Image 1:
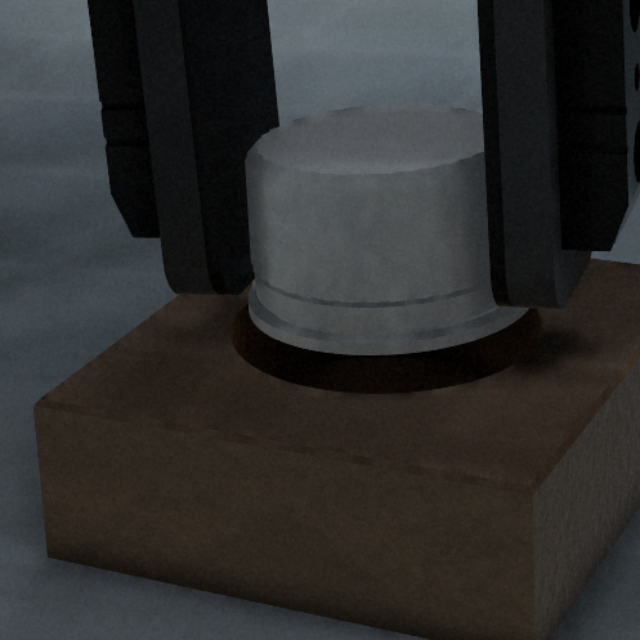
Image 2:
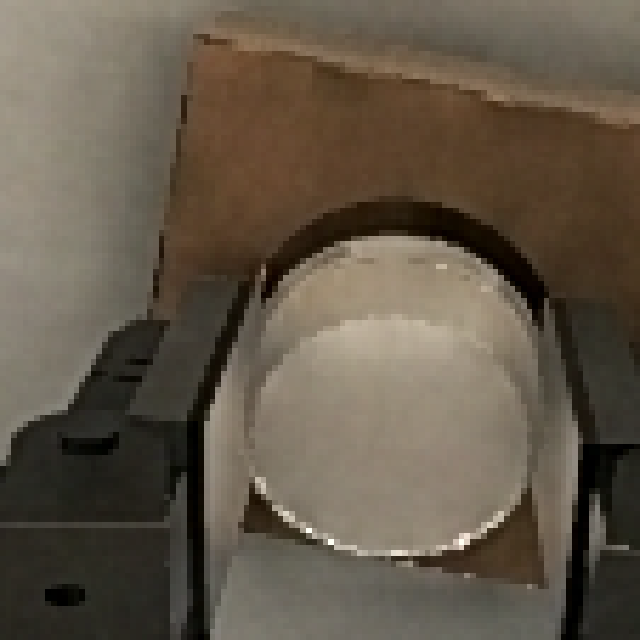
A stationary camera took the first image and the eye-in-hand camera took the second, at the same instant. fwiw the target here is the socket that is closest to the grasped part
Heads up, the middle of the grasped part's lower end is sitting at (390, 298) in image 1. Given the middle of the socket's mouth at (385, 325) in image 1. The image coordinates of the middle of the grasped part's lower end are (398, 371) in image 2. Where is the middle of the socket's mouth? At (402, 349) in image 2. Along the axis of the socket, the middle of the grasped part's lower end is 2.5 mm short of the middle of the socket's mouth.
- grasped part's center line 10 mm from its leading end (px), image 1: (384, 212)
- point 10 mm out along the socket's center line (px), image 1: (382, 240)
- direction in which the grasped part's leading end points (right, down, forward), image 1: [0.08, 0.96, 0.28]
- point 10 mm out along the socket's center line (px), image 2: (395, 384)
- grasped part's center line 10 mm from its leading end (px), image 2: (395, 409)
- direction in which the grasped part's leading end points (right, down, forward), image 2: [-0.01, -0.15, 0.99]
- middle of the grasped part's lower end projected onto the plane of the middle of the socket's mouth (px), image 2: (400, 363)
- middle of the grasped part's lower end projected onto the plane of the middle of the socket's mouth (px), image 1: (391, 320)
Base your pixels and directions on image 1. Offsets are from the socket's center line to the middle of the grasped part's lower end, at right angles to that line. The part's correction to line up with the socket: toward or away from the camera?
Toward
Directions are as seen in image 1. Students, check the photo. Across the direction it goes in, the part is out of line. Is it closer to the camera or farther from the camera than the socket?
Farther
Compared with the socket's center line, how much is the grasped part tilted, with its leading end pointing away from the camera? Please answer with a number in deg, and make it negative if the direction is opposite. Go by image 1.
-1
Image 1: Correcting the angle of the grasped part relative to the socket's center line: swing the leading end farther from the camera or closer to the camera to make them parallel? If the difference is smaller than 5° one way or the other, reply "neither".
neither
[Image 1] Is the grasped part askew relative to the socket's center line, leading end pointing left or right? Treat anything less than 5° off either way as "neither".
neither
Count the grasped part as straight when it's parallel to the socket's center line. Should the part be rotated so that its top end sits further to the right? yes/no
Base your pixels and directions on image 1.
yes
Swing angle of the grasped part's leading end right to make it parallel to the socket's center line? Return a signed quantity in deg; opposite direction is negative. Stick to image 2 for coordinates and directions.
2
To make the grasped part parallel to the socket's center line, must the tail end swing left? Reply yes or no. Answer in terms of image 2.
yes
